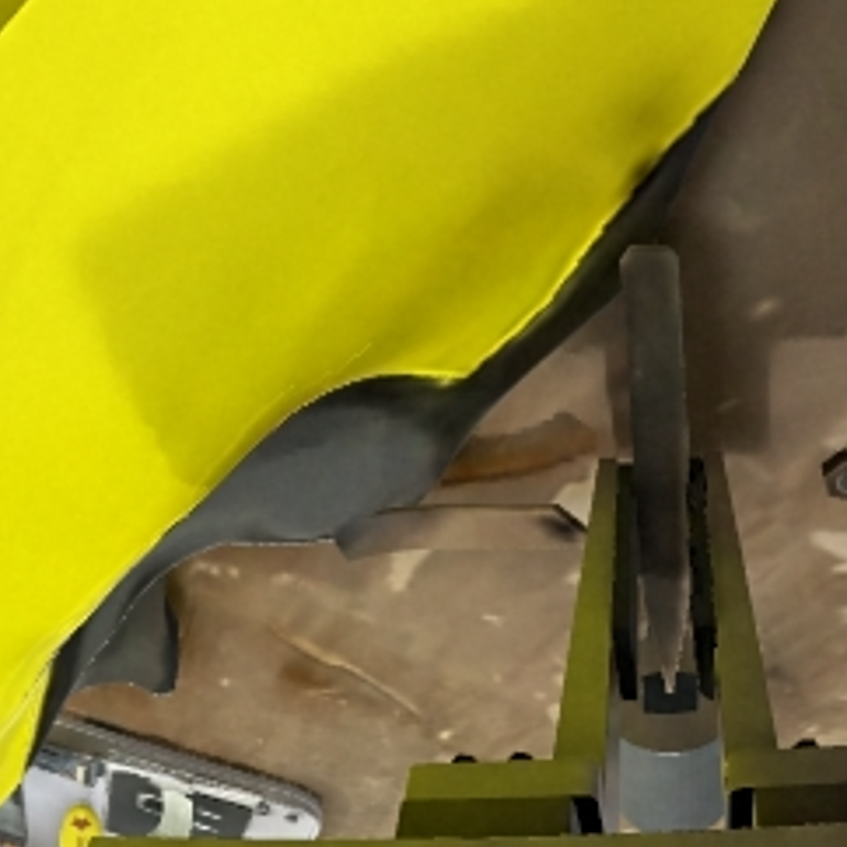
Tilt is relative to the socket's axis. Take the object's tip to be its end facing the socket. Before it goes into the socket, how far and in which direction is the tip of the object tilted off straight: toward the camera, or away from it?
9° toward the camera

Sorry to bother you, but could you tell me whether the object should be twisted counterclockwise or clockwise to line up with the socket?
Counterclockwise

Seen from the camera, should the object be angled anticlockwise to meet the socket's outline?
Yes

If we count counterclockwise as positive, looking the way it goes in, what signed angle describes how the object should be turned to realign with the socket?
12°

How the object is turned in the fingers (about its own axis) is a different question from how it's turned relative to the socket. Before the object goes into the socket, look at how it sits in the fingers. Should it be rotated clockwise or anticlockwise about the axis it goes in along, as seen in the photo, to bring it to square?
It should be rotated anticlockwise.
